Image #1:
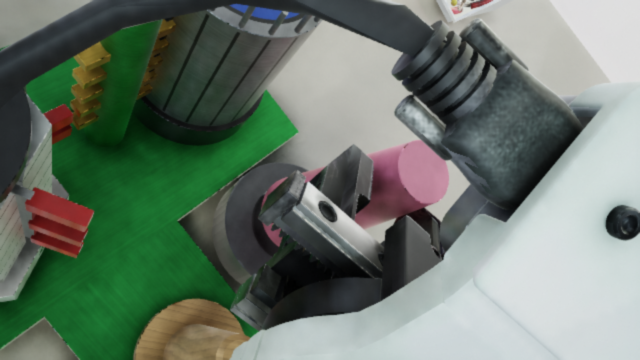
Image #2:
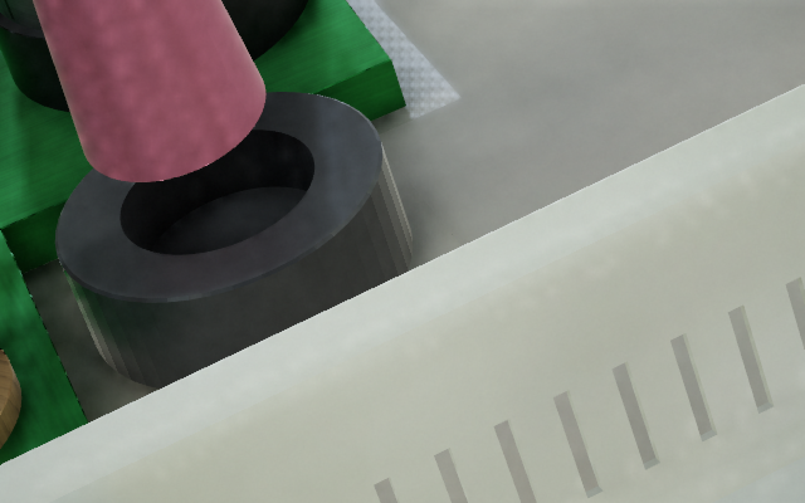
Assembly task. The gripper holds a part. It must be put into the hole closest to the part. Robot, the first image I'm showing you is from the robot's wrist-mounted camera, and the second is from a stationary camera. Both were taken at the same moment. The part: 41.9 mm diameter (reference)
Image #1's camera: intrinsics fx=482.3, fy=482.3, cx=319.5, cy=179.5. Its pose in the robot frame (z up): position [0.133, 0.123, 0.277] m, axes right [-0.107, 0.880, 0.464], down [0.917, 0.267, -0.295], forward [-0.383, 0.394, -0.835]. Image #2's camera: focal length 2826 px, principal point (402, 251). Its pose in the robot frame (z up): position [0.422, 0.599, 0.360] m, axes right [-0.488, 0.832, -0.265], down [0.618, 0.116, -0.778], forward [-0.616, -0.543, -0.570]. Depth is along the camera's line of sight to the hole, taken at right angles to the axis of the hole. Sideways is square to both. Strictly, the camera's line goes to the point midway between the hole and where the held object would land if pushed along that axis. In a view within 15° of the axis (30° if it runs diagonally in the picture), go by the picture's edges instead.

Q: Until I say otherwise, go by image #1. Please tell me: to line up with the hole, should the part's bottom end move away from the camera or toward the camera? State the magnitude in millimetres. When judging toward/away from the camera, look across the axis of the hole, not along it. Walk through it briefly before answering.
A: Image #1: leading end at (296, 214), hole at (288, 223)
Image #2: leading end at (174, 117), hole at (216, 190)
Let g be the gap along the axis, d the offset away from image #1's camera, and s the offset downward in image #1
s ≈ -2.2 mm
In image #1 it looks 6.3 mm out along the axis: 0.46 g + 0.89 d + 0.01 s = 6.3
In image #2 it looks 18.1 mm out along the axis: 0.84 g - 0.05 d - 0.53 s = 18.1
Solving: g = 20.0 mm, d = -3.2 mm
Answer: away, 3.2 mm

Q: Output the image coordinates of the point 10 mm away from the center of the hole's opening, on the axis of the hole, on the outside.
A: (295, 219)

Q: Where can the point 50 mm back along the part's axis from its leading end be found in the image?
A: (345, 198)

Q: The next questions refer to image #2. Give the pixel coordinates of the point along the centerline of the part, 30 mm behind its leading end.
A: (128, 10)

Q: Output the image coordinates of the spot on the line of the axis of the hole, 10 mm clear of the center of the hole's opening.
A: (203, 154)

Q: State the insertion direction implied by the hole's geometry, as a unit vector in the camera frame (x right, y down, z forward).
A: [0.26, 0.78, 0.57]

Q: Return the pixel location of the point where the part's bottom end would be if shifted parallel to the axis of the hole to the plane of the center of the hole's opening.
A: (202, 190)

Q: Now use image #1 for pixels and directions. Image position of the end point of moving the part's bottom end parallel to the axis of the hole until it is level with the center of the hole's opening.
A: (282, 222)
